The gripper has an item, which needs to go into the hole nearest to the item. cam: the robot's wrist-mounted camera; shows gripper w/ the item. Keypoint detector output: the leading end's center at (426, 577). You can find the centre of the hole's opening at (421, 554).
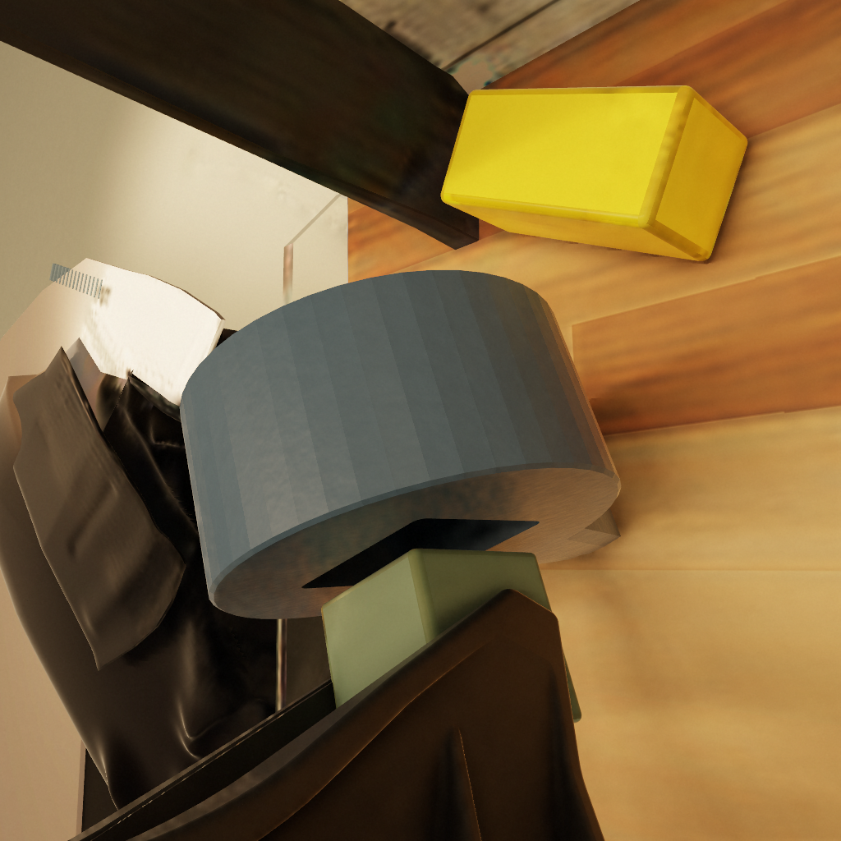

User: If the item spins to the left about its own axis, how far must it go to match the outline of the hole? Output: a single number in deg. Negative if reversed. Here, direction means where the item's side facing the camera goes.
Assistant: -4.9
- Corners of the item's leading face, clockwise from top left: (316, 605), (412, 545), (538, 550), (437, 602)
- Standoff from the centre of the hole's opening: 3.9 mm

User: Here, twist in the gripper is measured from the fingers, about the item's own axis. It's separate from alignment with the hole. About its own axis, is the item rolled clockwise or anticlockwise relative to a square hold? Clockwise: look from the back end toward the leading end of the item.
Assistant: Anticlockwise
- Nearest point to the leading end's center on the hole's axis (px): (427, 575)

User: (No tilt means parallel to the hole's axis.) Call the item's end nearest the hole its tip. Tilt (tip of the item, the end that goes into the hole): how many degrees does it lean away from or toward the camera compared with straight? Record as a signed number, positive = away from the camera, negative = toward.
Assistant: 2.9°
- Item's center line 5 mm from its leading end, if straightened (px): (434, 604)
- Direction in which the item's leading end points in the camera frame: [-0.21, -0.87, 0.44]
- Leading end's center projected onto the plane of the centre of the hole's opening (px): (421, 557)

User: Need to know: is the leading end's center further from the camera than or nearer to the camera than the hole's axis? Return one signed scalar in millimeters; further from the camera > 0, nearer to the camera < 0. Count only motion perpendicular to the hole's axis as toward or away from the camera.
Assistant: 1.8

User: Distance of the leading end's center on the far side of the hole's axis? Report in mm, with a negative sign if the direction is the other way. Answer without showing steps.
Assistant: 1.8

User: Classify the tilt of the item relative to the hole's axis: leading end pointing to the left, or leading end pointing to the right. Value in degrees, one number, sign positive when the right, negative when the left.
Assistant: 2.8
